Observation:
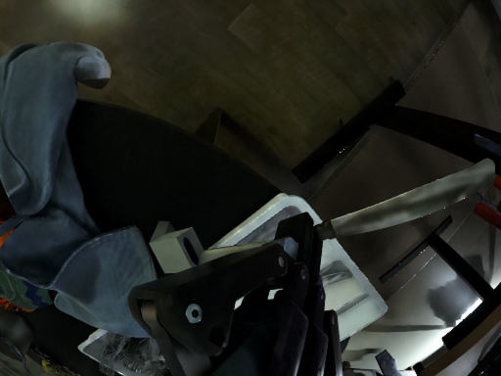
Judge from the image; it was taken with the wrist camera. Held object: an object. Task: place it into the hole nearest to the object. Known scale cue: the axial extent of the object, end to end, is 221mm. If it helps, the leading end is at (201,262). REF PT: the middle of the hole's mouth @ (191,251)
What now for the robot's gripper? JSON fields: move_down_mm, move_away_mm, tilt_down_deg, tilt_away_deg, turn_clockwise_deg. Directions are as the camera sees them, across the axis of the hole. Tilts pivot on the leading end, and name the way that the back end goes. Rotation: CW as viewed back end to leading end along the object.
{"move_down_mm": -10.9, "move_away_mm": -5.6, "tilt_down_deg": 4, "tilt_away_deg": -2, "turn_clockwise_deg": 0}
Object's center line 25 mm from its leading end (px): (221,258)
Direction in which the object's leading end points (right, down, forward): [-0.77, 0.34, 0.54]
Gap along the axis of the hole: 5.4 mm
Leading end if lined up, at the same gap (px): (194,251)
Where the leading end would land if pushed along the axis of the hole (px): (197,263)
